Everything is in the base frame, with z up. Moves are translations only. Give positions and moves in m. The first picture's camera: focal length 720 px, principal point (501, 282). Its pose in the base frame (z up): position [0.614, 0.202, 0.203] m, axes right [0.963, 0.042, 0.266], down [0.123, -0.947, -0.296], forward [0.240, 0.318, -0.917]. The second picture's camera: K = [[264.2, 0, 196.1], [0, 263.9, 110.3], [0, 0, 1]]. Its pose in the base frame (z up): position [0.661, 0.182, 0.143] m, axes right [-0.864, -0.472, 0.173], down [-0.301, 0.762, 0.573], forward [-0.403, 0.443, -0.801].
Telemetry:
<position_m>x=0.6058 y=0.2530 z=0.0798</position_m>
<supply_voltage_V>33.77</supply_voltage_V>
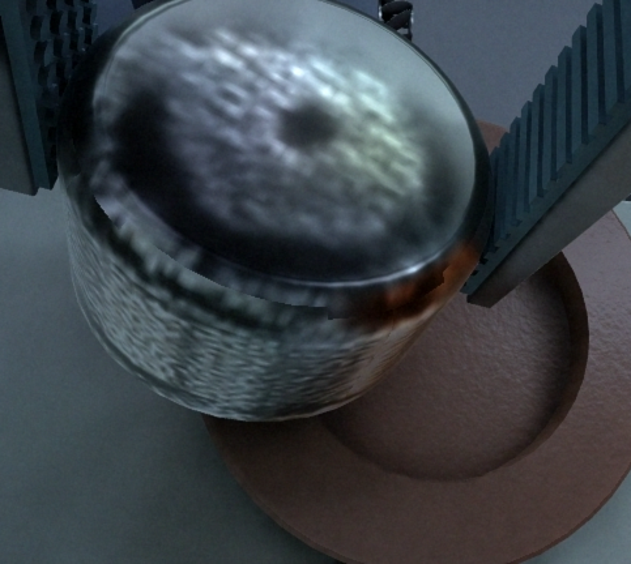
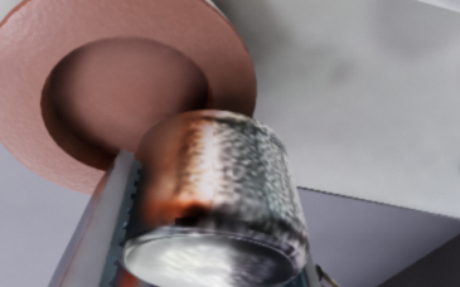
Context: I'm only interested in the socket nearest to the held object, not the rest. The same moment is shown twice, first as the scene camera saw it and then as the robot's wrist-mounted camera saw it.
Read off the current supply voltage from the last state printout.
33.77 V
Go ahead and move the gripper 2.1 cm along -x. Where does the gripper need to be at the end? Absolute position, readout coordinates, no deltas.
x=0.5848 y=0.2530 z=0.0798
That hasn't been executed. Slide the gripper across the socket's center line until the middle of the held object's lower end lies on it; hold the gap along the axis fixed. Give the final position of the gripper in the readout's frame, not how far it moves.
x=0.6427 y=0.2471 z=0.0798
